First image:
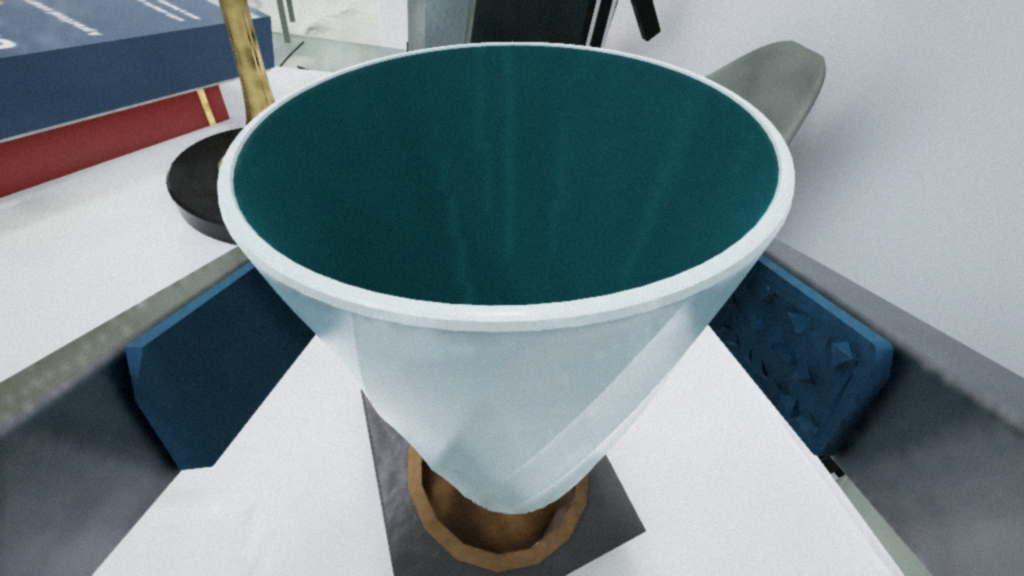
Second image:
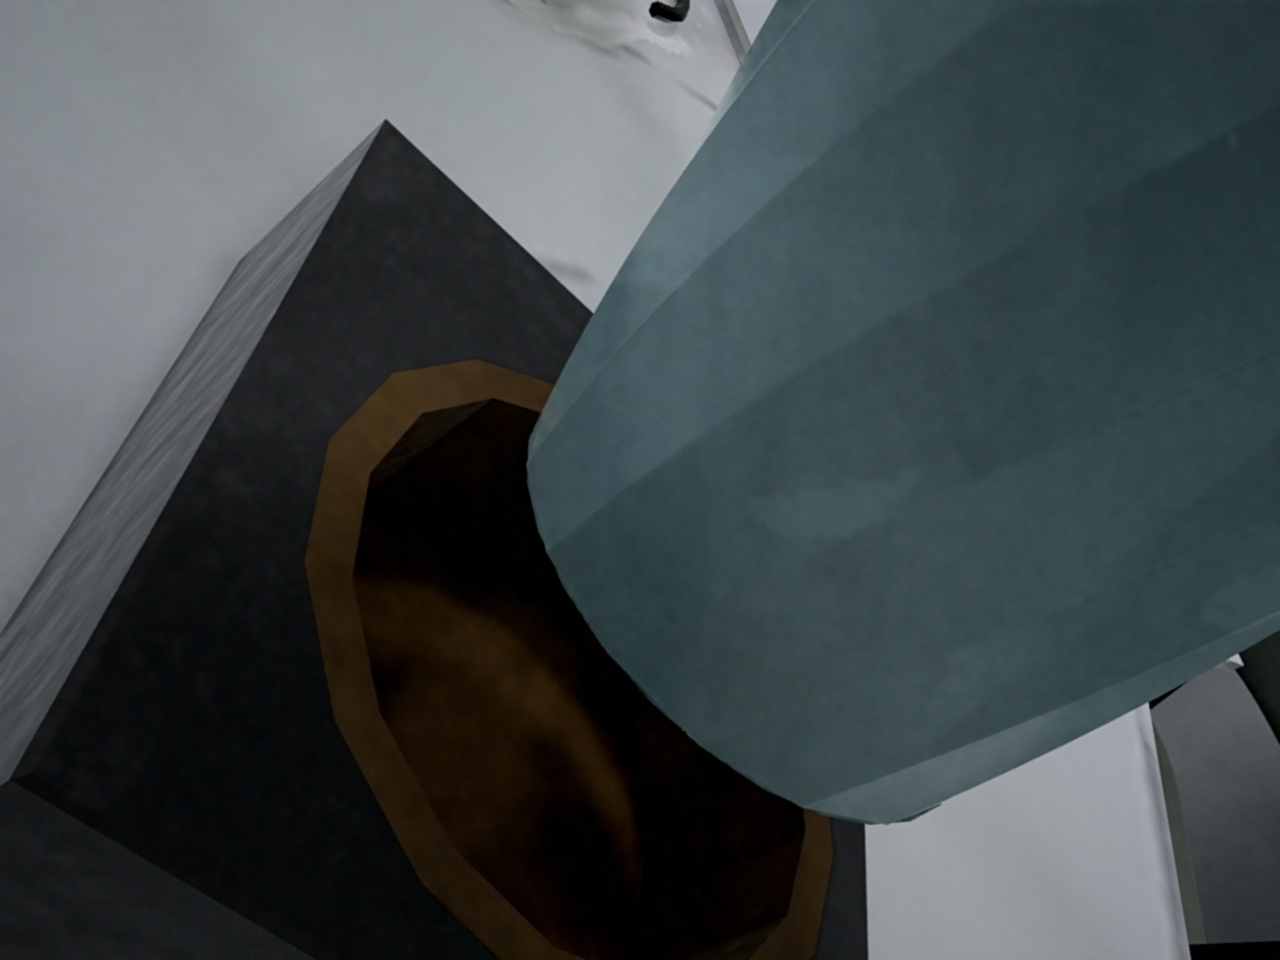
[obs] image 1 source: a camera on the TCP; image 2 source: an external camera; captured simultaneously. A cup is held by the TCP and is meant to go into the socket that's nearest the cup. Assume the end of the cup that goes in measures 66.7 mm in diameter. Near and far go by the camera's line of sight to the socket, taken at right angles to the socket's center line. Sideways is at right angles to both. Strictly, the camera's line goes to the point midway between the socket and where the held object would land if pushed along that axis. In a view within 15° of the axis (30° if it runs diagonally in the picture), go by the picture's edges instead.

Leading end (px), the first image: (513, 432)
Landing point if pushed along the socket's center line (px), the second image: (623, 658)
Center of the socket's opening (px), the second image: (607, 668)
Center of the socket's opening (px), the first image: (501, 457)

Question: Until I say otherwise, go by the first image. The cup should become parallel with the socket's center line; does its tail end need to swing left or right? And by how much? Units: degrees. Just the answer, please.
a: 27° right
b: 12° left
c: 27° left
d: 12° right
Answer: d

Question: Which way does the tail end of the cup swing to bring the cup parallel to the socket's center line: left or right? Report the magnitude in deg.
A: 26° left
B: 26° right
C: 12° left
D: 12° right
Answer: D
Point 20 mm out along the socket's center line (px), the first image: (511, 441)

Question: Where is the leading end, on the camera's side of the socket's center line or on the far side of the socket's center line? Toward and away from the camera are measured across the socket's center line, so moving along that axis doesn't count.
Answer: Far side

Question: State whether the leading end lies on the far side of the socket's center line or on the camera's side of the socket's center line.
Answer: Far side
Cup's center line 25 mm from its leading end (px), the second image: (919, 423)
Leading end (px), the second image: (758, 581)
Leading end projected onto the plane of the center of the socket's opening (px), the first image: (503, 449)
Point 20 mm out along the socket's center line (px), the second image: (744, 589)
